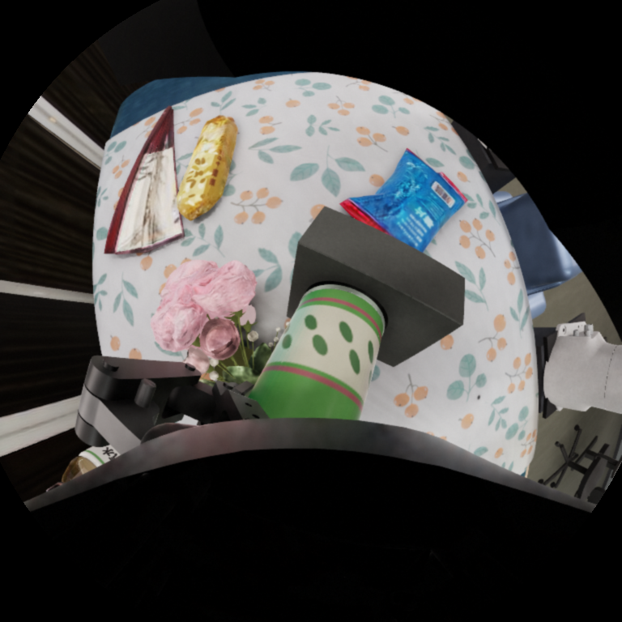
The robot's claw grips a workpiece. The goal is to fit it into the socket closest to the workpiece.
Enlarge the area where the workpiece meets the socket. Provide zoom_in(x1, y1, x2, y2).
zoom_in(290, 200, 500, 410)
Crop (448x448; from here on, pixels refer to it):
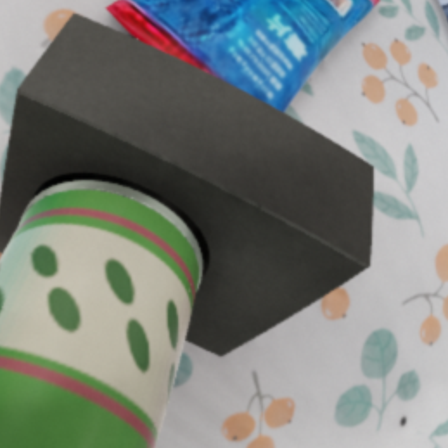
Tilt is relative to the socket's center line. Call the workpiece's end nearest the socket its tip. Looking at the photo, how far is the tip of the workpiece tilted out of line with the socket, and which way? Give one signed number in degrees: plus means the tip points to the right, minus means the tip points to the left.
-2°
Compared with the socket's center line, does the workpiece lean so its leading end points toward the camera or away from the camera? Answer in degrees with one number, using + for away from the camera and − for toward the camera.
+9
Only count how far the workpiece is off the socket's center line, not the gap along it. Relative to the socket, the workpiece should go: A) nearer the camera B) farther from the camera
B
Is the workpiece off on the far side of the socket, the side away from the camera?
No
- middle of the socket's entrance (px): (117, 239)
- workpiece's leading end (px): (109, 253)
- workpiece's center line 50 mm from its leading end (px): (61, 375)
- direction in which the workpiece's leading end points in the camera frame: [0.36, -0.70, 0.61]
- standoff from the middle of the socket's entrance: 10 mm
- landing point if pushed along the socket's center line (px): (119, 231)
